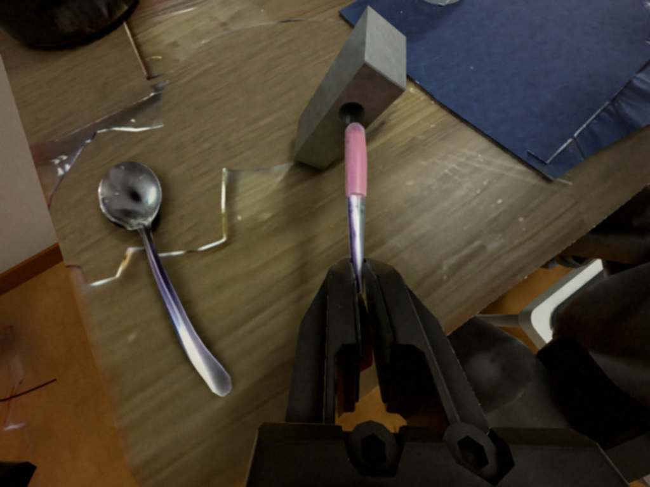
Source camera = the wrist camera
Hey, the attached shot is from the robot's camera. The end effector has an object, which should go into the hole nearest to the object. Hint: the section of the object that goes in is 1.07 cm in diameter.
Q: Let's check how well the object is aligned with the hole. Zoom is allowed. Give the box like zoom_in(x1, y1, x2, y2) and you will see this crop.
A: zoom_in(270, 70, 400, 200)
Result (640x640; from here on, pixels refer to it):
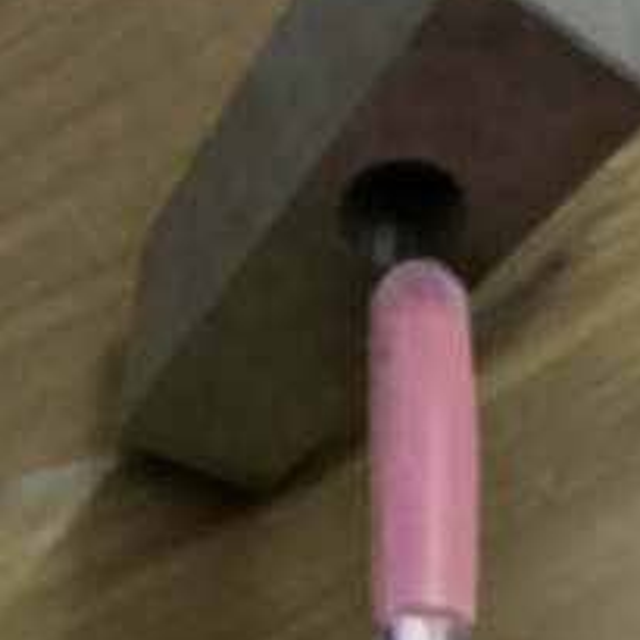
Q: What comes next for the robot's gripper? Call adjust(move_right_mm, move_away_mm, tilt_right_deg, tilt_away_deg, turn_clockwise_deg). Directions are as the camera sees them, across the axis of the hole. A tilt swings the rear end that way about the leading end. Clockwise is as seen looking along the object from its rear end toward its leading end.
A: adjust(-2.1, -3.9, -4, 1, 0)
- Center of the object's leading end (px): [417, 277]
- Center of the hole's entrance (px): [402, 215]
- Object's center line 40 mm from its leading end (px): [421, 601]
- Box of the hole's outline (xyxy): [337, 159, 468, 265]
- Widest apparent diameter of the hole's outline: 131 px
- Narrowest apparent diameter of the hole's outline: 106 px
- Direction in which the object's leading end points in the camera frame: [0.03, -0.95, 0.30]
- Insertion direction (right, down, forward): [0.09, -0.95, 0.29]
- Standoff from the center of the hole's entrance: 4.5 mm
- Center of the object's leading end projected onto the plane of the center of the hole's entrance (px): [419, 244]
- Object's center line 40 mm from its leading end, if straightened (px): [394, 602]
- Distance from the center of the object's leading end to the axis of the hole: 4.5 mm
